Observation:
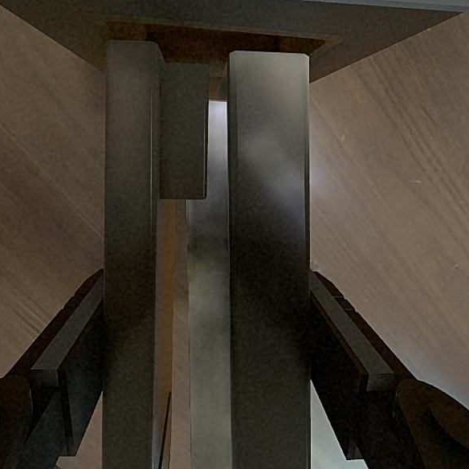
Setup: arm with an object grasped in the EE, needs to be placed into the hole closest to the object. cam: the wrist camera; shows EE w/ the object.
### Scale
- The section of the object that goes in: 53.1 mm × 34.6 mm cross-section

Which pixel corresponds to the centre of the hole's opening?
(216, 60)

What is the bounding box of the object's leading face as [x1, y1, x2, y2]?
[103, 37, 317, 94]

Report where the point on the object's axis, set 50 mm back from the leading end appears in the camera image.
(207, 220)

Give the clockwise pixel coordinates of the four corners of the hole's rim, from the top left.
(103, 20), (336, 35), (274, 80), (147, 74)

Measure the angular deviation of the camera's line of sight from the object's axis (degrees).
66°

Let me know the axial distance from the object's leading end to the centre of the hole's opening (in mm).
4.5 mm

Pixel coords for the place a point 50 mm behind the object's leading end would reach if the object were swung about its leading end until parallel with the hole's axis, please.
(207, 213)

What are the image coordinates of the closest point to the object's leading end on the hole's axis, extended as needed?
(216, 74)

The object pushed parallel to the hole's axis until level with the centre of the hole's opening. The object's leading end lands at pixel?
(210, 60)

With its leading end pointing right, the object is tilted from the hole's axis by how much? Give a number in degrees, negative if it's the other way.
0

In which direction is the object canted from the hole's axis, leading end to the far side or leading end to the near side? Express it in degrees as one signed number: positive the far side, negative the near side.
7

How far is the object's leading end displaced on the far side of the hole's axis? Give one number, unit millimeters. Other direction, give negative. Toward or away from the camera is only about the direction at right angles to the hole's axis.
0.3

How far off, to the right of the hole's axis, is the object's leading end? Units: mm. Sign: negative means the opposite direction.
-2.1

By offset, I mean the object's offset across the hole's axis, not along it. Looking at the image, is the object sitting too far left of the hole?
Yes

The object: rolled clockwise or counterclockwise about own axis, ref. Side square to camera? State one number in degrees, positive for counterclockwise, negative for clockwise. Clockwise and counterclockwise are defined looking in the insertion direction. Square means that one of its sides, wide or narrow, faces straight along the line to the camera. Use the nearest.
-2

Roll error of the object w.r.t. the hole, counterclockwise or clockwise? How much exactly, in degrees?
Counterclockwise, 1°
